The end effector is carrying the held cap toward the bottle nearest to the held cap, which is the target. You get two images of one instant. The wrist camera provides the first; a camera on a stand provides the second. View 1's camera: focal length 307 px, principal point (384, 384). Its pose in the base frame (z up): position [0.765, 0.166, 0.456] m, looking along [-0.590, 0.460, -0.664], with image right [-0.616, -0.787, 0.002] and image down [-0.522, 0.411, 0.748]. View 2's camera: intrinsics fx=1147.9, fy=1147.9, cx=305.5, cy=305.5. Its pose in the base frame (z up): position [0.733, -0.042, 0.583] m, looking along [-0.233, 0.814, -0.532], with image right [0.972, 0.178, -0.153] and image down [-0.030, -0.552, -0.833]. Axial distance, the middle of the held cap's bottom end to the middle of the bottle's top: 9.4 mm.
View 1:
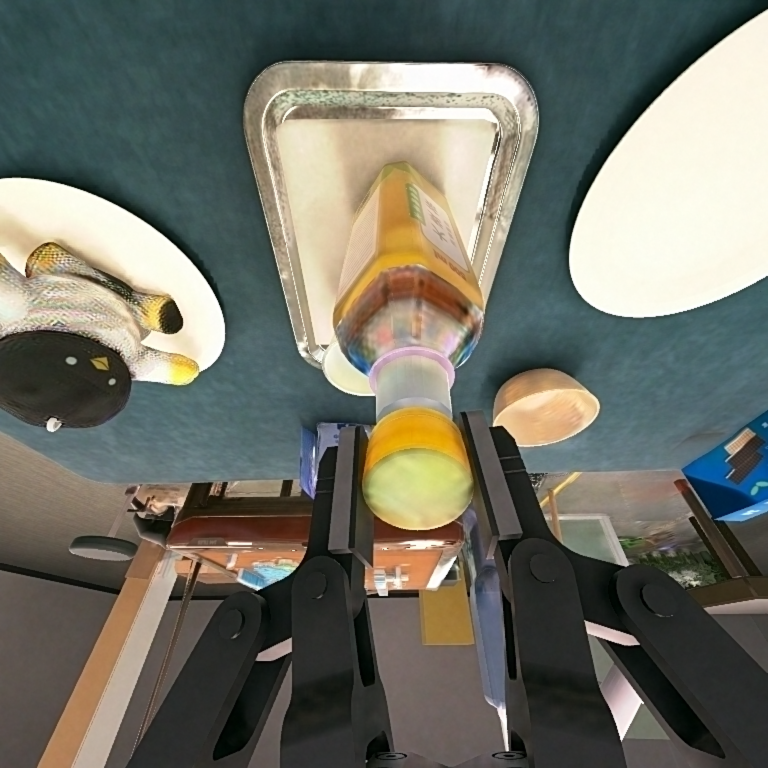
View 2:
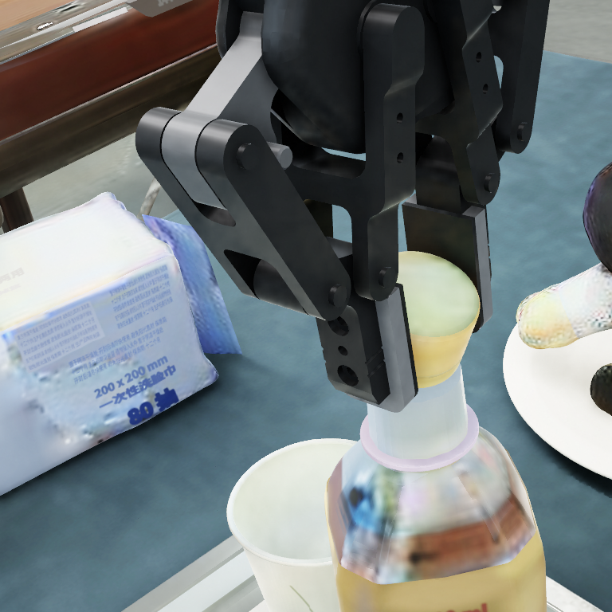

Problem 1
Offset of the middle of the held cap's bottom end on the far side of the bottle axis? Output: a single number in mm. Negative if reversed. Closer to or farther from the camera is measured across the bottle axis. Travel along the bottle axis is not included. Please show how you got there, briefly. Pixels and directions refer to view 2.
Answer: View 2: leading end at (404, 343), bottle at (413, 373)
View 1: leading end at (415, 447), bottle at (414, 421)
Let g be the gap along the axis, d the offset away from view 2's camera, and s the offset to the right in view 2
s ≈ -1.4 mm
In view 2 it looks 8.5 mm out along the axis: 0.81 g + 0.59 d = 8.5
In view 1 it looks -0.3 mm across the axis (right is positive): -0.75 d - 0.66 s = -0.3
Solving: g = 9.3 mm, d = 1.6 mm
Answer: 1.6
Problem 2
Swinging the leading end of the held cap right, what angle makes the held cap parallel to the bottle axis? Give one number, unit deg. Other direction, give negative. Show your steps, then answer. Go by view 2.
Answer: Leading end at (404, 343)
20 mm back along its center line: (420, 294)
If it were straight, that would be at (396, 281)
The difference has a component of 22.7 px right
At about 3.81 px/mm, that's 22.7 / 3.81 = 6.0 mm
Its tail end leans asin(6.0 / 20) = 17° that way, so its leading end points left
Answer: 17
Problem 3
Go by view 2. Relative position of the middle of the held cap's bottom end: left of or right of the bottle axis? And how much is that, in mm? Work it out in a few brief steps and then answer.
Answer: Leading end at (404, 343), bottle at (413, 373)
Gap along the axis ≈ 9.4 mm
Pushed straight on, it lands at (407, 370)
Its miss has a component of 4.9 px left
Scale that way ≈ 3.6 px/mm
Offset = 4.9 / 3.6 = 1.4 mm
Answer: Left, 1.4 mm
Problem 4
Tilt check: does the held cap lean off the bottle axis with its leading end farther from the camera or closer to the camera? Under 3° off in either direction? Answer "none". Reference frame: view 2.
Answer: Farther
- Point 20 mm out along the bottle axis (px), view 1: (418, 474)
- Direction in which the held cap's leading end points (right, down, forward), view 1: [0.05, -0.43, 0.90]
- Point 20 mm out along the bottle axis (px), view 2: (405, 313)
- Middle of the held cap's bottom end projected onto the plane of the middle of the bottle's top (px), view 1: (413, 424)
